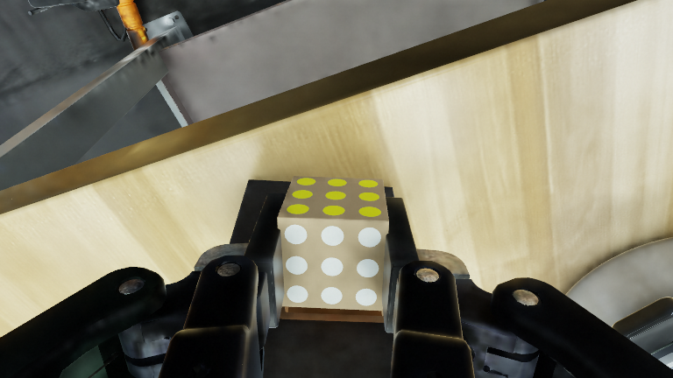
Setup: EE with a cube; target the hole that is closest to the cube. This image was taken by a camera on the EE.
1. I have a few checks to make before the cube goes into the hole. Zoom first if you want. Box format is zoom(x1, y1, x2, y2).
zoom(170, 98, 450, 378)
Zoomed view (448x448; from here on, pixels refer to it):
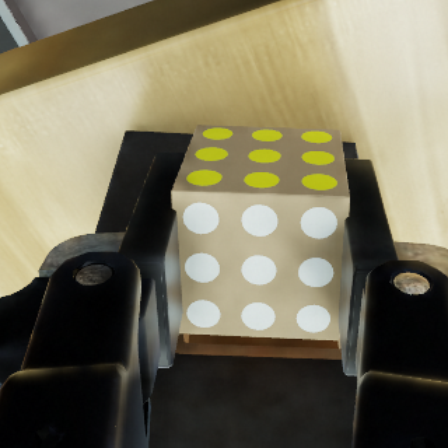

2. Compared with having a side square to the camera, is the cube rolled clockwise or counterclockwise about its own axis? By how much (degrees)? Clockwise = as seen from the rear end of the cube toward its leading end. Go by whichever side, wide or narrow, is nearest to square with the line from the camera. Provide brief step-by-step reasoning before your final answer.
Across its leading end, its midline runs from (189,286) to (336,292)
Square to the camera, that would run from (188,288) to (335,290)
So it's rolled about 2° clockwise
Answer: clockwise, 2°

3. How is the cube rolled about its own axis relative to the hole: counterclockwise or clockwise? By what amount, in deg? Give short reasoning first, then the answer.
Across its leading end, its midline runs from (189,286) to (336,292)
Matched to the hole, that would run from (188,289) to (335,289)
So it's rolled about 4° clockwise
Answer: clockwise, 4°

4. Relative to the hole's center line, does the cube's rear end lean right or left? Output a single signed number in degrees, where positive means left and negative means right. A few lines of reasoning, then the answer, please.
Leading end at (262,289)
20 mm back along its center line: (263,202)
If it were straight, that would be at (270,213)
The difference has a component of 7.5 px left
At about 5.36 px/mm, that's 7.5 / 5.36 = 1.4 mm
Its rear end leans asin(1.4 / 20) = 4° that way, so its leading end points right
Answer: +4

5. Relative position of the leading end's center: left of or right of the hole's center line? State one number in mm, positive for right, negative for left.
-1.4

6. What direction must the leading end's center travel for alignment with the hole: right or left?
right

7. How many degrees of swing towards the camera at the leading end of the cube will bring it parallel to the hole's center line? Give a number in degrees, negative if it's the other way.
-10

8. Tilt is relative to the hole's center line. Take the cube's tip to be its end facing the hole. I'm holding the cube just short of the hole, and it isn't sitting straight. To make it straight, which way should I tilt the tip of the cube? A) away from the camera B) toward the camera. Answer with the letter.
A

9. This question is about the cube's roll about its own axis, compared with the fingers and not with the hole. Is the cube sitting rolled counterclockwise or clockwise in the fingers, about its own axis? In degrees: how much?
clockwise, 1°

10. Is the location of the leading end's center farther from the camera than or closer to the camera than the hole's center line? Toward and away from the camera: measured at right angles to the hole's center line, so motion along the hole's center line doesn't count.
closer

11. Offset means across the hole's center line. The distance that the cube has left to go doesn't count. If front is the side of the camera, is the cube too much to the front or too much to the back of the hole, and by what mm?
Too much to the front, 8.5 mm.
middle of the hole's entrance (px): (269,281)
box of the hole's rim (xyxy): [182, 225, 358, 349]
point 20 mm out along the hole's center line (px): (277,210)
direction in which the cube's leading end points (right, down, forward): [-0.02, 0.92, 0.40]
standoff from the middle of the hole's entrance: 6.2 mm
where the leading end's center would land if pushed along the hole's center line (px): (260,311)
